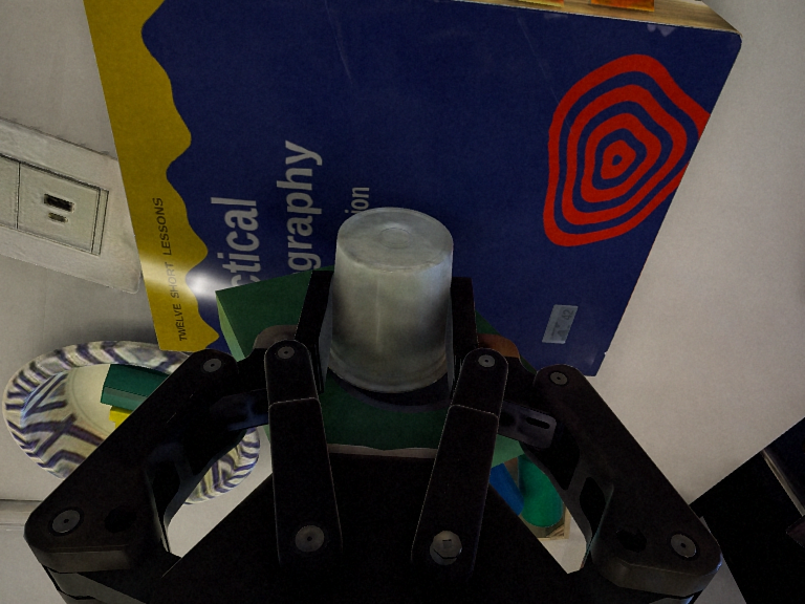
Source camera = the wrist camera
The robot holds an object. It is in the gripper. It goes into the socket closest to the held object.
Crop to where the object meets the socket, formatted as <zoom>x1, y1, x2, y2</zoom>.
<zoom>250, 140, 580, 470</zoom>
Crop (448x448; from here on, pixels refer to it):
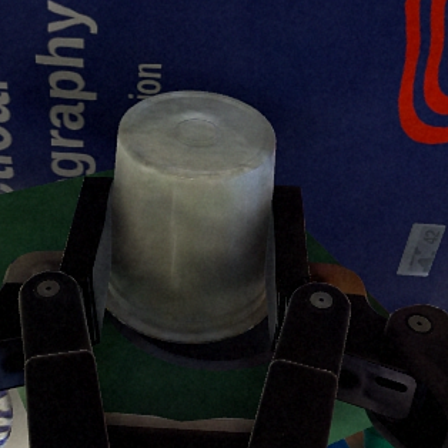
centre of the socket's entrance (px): (210, 288)
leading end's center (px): (187, 271)
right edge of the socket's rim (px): (307, 296)
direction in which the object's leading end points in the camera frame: [-0.07, 0.76, 0.64]
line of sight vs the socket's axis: 48.4°
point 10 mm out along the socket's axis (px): (213, 259)
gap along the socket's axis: 1.8 mm
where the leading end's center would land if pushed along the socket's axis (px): (187, 276)
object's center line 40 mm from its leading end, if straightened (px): (196, 143)

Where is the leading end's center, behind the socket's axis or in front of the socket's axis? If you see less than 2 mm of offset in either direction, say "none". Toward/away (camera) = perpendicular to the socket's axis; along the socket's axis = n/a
behind

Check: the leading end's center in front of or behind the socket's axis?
behind

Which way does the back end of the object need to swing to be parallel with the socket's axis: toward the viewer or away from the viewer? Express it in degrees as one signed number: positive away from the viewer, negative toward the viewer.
3.4

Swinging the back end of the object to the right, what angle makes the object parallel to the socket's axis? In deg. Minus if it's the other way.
-0.4
